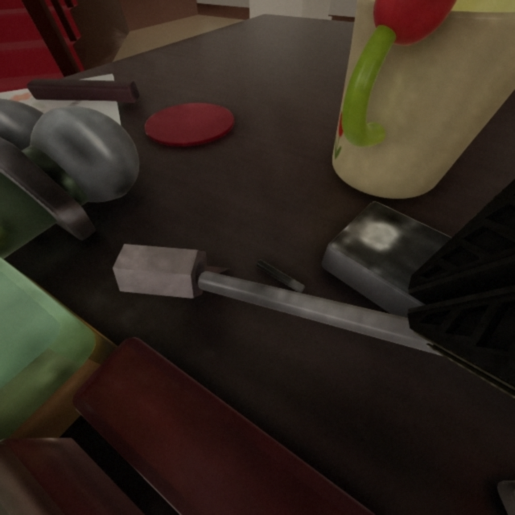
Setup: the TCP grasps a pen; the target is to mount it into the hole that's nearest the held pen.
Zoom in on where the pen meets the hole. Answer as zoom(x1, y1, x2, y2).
zoom(180, 230, 290, 340)
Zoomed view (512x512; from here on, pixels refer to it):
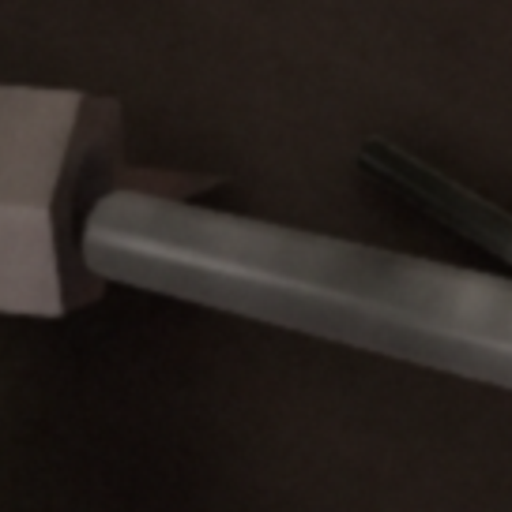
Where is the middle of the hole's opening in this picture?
[92, 201]
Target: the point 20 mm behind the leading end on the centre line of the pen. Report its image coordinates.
[355, 294]
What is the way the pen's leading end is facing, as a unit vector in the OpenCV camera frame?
[-0.90, -0.17, 0.40]
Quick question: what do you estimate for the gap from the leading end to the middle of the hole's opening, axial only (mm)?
1.8 mm
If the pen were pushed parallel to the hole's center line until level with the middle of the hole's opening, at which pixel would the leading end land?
[82, 229]
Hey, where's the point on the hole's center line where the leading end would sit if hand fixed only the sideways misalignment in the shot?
[115, 203]
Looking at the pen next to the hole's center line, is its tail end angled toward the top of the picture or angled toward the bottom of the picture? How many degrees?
down, 7°
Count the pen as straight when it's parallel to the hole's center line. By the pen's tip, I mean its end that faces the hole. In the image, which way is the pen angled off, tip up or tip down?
Tip up
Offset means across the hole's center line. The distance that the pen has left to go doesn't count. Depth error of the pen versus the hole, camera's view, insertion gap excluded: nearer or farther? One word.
nearer
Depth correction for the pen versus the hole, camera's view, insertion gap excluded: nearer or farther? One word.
farther
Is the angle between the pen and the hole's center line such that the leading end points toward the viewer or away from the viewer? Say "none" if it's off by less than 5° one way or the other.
away
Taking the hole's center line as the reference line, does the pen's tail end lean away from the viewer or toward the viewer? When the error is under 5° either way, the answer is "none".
toward
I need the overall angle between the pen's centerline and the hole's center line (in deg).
20°
